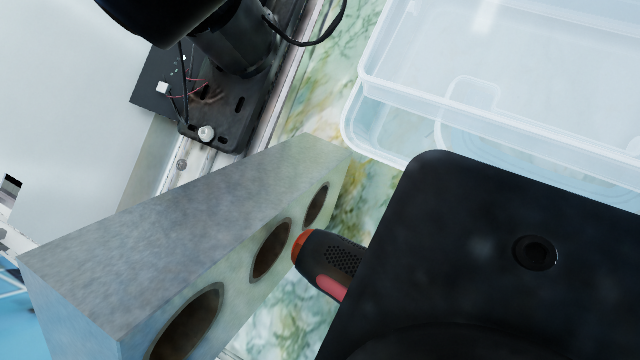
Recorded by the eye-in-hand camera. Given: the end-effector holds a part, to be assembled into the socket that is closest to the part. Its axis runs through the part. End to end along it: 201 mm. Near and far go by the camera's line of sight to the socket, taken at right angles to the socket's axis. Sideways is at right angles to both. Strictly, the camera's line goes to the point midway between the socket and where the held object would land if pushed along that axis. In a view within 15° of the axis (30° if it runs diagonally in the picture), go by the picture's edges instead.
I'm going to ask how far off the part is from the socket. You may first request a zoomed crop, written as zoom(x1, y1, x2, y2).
zoom(250, 170, 410, 330)
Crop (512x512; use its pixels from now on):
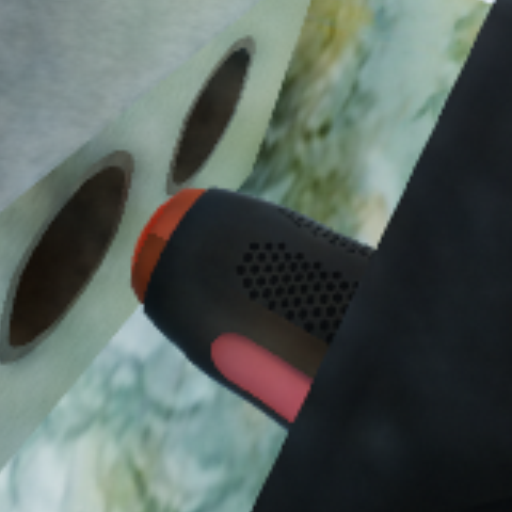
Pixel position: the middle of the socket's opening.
(70, 254)
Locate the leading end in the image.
(148, 231)
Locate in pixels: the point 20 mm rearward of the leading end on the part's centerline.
(253, 291)
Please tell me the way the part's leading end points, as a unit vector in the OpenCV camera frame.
[-0.86, -0.42, 0.28]
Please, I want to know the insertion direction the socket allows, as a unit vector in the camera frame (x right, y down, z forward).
[-0.87, -0.41, 0.27]
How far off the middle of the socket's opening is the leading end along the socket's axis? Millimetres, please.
5.4 mm
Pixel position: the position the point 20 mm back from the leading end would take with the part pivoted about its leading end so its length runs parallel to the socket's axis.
(254, 290)
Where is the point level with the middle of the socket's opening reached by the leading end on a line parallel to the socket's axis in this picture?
(120, 216)
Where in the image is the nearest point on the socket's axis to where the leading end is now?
(100, 271)
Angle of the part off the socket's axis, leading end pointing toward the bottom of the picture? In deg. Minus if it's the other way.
-1
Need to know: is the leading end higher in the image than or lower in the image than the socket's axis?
higher
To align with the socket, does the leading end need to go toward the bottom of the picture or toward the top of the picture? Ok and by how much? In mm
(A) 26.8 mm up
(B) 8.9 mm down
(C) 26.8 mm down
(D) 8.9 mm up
B
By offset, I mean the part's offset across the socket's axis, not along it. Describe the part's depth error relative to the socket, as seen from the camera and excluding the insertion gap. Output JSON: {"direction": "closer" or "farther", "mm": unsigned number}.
{"direction": "farther", "mm": 13.6}
